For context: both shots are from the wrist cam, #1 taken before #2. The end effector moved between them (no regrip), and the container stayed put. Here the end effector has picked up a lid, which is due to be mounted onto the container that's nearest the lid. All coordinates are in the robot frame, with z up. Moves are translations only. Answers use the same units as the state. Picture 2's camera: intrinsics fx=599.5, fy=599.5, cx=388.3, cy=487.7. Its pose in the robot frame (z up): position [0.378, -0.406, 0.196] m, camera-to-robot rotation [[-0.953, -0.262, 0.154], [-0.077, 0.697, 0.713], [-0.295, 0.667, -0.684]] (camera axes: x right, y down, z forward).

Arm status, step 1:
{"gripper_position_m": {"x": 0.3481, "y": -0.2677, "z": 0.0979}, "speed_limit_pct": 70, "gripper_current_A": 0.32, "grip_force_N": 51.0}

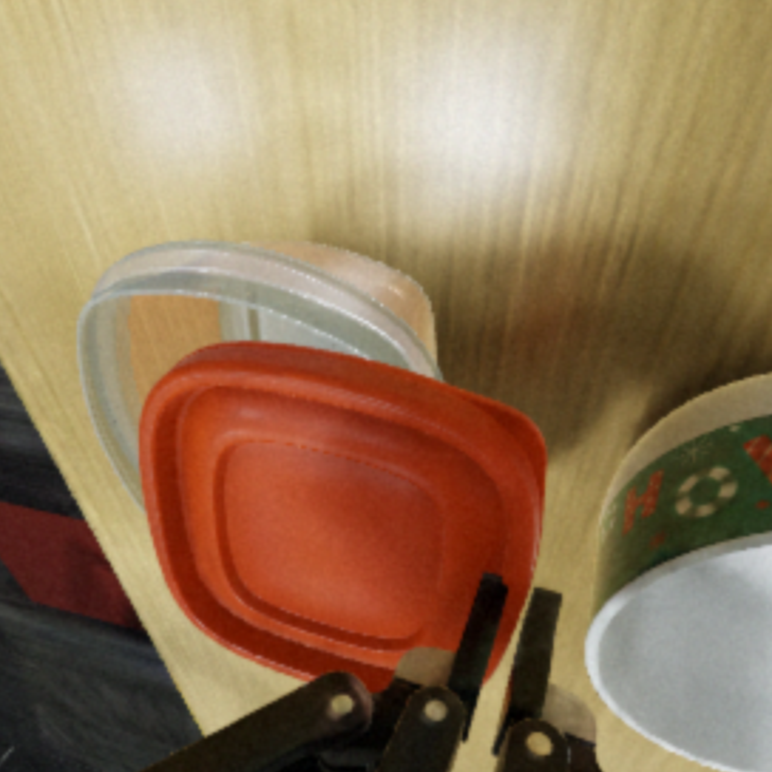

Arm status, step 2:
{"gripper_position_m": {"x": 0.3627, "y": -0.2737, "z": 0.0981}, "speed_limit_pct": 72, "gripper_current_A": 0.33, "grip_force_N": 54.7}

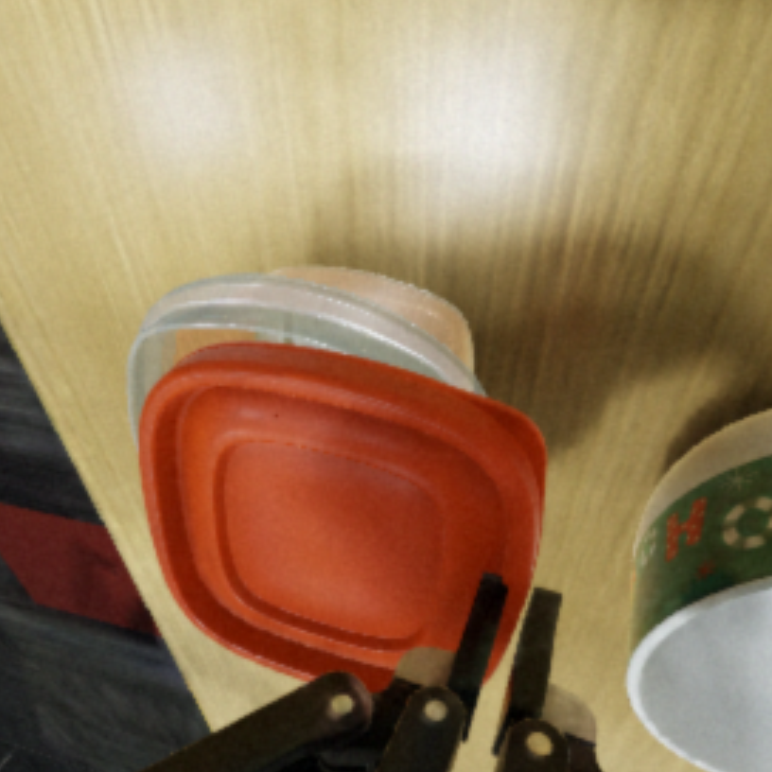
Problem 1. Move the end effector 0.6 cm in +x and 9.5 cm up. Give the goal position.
{"x": 0.3687, "y": -0.2737, "z": 0.1931}
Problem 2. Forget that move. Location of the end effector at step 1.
{"x": 0.3481, "y": -0.2677, "z": 0.0979}
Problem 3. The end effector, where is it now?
{"x": 0.3627, "y": -0.2737, "z": 0.0981}
